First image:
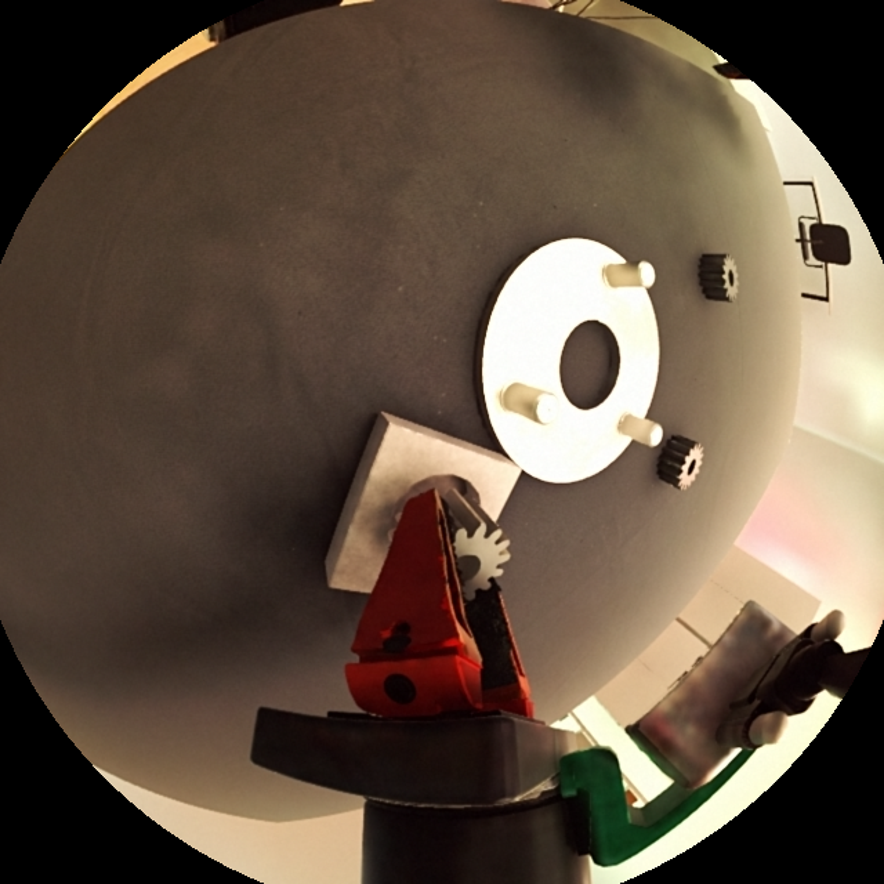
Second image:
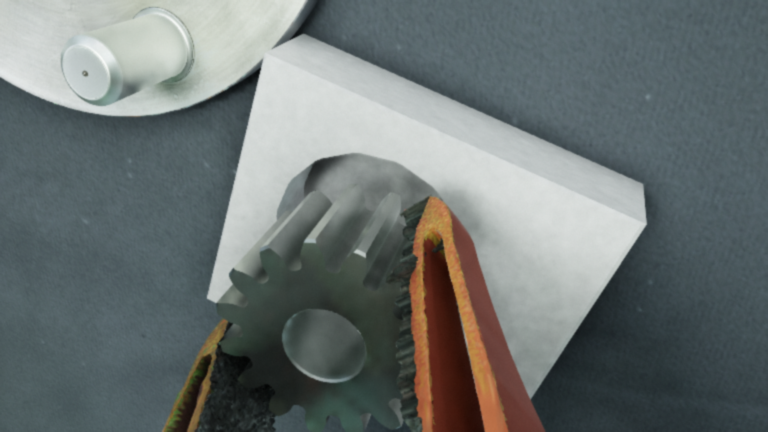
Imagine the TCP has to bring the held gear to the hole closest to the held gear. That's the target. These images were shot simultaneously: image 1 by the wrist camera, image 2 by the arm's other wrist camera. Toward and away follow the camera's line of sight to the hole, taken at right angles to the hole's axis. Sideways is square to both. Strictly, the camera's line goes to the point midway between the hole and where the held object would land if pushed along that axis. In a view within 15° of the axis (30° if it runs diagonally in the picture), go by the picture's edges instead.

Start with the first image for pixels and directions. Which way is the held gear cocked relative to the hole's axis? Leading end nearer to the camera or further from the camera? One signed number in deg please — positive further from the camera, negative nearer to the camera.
-4
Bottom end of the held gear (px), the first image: x=435, y=531
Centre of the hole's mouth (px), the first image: x=437, y=518
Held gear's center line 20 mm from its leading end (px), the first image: x=455, y=561
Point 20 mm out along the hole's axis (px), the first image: x=455, y=544
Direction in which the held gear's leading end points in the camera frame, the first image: [-0.39, -0.38, 0.84]
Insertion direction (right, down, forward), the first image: [-0.36, -0.32, 0.88]
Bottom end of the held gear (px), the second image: x=362, y=276
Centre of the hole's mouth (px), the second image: x=366, y=245
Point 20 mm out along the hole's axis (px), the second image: x=332, y=294
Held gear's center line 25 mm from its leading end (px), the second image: x=324, y=344
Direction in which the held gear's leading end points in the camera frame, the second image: [0.24, -0.41, 0.88]
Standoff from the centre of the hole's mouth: 7.1 mm
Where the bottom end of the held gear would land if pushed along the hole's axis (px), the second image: x=373, y=259
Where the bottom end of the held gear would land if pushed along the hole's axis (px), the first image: x=430, y=522
